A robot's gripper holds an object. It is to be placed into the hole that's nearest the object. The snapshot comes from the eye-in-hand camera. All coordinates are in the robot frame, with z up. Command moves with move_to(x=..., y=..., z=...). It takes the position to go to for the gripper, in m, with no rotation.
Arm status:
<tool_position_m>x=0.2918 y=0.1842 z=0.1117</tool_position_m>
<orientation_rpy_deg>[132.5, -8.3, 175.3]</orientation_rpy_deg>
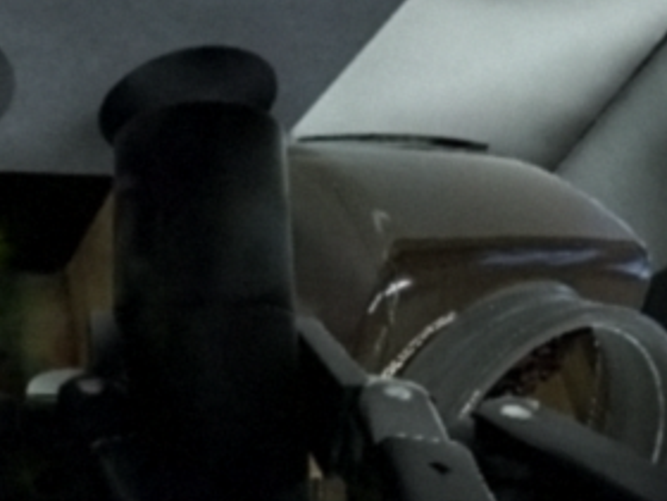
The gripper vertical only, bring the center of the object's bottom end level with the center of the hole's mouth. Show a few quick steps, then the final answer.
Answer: Now at x=0.2918 y=0.1842 z=0.1117
Move by x=0.0000 y=0.0000 z=-0.0080
x: 0.2918 + 0.0000 = 0.2918
y: 0.1842 + 0.0000 = 0.1842
z: 0.1117 - 0.0080 = 0.1037
Final answer: move_to(x=0.2918, y=0.1842, z=0.1037)
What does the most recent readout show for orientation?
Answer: [132.5, -8.3, 175.3]
